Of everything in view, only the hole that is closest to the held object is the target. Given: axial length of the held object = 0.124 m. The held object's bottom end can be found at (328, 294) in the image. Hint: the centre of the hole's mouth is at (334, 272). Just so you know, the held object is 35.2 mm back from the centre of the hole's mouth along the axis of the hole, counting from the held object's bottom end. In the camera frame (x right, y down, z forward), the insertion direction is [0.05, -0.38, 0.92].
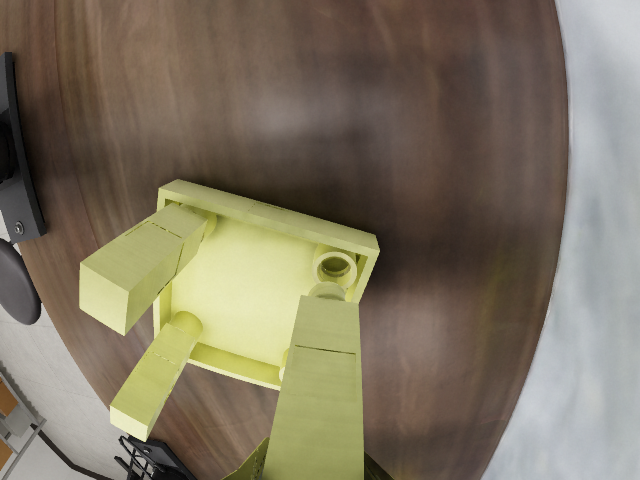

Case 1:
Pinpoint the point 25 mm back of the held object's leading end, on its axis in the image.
(325, 320)

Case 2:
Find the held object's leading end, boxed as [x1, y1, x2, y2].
[310, 280, 345, 308]

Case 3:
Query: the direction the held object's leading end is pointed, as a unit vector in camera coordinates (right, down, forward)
[0.07, -0.41, 0.91]

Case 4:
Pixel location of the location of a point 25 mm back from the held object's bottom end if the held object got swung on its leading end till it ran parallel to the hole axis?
(326, 319)

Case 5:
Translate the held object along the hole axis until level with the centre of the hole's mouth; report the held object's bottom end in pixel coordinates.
(329, 267)

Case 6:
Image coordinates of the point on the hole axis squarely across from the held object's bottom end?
(333, 299)

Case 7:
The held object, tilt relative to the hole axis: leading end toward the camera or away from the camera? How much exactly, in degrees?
2° toward

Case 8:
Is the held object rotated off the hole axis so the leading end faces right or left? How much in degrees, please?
1° right

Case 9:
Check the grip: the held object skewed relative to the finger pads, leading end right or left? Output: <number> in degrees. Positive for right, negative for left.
2

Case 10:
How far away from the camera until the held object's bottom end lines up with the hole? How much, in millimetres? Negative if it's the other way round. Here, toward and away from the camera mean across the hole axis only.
3.3
